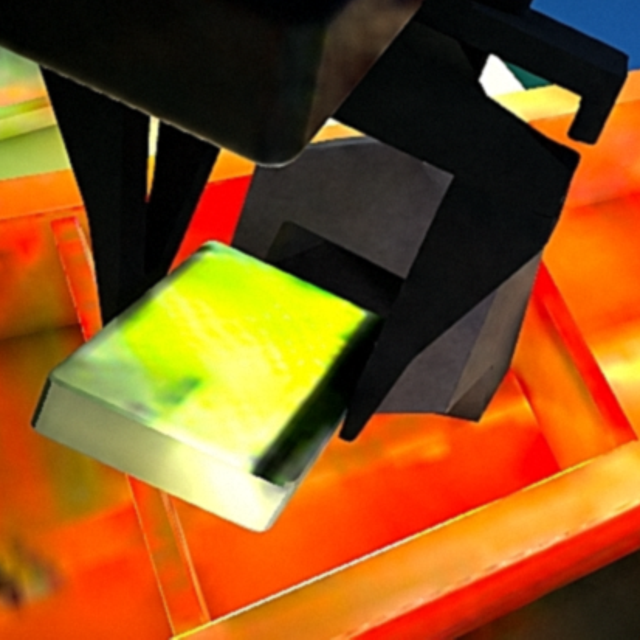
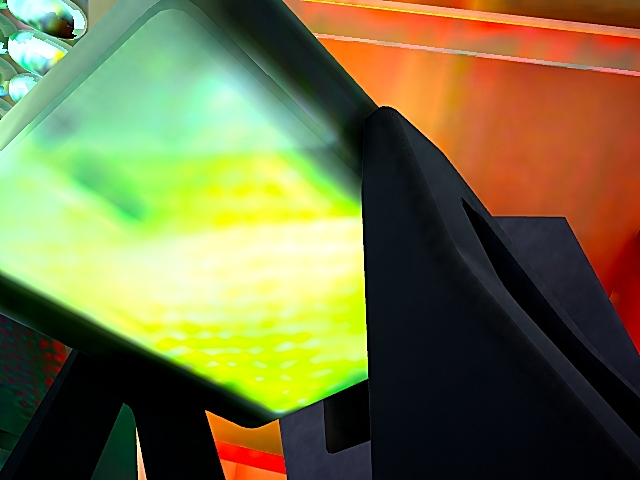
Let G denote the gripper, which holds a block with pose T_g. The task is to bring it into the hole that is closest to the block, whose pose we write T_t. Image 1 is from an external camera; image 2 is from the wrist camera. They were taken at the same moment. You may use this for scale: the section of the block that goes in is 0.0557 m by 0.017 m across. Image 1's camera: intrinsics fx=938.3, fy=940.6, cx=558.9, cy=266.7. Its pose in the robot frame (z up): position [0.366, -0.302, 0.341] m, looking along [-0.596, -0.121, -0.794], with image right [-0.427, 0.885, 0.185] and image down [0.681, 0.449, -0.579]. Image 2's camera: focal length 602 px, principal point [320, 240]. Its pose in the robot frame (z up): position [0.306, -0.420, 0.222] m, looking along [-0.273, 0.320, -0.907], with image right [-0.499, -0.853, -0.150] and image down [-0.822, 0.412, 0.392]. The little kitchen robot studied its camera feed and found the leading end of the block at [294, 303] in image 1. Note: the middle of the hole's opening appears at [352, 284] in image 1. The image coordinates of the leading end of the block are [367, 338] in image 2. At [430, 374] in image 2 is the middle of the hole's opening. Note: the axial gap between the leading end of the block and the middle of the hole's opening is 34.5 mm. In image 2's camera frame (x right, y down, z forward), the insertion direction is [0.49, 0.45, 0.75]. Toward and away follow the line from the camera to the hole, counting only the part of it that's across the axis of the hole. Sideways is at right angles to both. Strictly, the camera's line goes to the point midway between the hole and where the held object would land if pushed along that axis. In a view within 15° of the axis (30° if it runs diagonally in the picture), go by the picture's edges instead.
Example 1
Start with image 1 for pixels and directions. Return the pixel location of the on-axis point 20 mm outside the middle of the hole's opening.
[319, 302]
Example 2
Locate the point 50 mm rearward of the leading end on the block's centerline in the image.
[191, 416]
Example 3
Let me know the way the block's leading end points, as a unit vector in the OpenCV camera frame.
[0.18, -0.44, 0.88]
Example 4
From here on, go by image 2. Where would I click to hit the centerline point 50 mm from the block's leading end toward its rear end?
[137, 170]
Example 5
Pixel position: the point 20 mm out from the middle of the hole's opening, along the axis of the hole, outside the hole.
[393, 346]
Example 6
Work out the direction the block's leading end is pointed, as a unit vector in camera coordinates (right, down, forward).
[0.63, 0.52, 0.58]
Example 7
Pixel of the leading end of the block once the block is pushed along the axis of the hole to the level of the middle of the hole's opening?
[436, 390]
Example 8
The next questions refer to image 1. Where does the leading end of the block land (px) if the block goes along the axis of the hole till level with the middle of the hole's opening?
[355, 272]
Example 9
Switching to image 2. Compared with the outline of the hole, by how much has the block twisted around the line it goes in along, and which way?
Clockwise, 2.0°.
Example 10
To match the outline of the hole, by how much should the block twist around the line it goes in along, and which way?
Anticlockwise, 2.0°.
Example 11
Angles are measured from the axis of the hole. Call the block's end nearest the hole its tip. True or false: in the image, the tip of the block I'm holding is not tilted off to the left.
True
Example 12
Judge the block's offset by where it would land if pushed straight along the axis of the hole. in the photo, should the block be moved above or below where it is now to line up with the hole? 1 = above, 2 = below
1
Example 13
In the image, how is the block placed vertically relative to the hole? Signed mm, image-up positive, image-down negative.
-4 mm
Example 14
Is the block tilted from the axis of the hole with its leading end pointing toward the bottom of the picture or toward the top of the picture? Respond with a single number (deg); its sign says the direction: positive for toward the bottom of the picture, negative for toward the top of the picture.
8.6
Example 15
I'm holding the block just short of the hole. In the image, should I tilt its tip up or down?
Up
